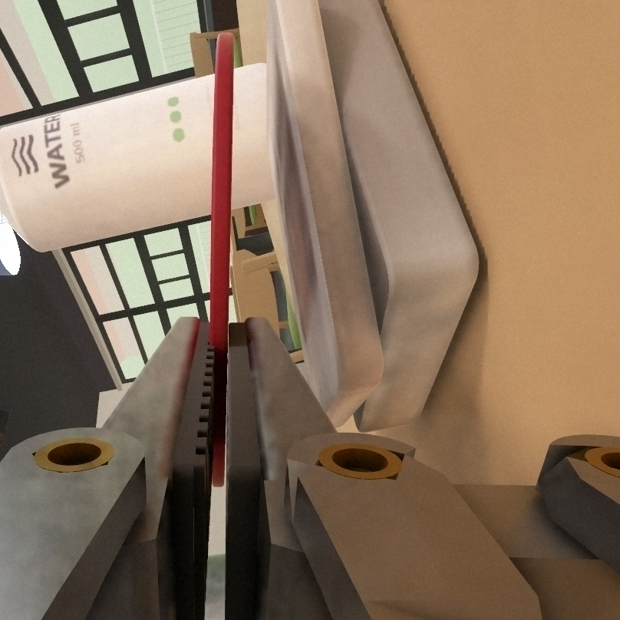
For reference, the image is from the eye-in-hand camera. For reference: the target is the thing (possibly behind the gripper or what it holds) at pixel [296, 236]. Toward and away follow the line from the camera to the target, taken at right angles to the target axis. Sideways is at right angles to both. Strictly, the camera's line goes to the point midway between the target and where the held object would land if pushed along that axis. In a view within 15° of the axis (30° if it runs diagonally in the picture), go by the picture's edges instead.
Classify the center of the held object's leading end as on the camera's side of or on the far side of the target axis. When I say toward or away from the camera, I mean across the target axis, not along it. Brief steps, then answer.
Leading end at (228, 288), target at (296, 236)
Gap along the axis ≈ 19.1 mm
Pushed straight on, it lands at (310, 271)
Its miss has a component of 10.0 px towards the camera
Scale that way ≈ 0.56 px/mm
Offset = 10.0 / 0.56 = 17.9 mm
Final answer: Camera's side

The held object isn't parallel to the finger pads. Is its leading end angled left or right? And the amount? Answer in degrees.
90 deg right

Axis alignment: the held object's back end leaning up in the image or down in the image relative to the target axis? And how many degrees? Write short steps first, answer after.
Leading end at (228, 288)
10 mm back along its center line: (185, 288)
If it were straight, that would be at (186, 297)
The difference has a component of 8.9 px up in the image
At about 4.53 px/mm, that's 8.9 / 4.53 = 2.0 mm
Its back end leans asin(2.0 / 10) = 12° that way, so its leading end points down in the image
Final answer: 12 deg up

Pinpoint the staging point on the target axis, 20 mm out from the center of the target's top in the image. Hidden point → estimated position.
(218, 253)

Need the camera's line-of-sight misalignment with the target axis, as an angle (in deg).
83

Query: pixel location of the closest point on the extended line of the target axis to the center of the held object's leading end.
(222, 252)
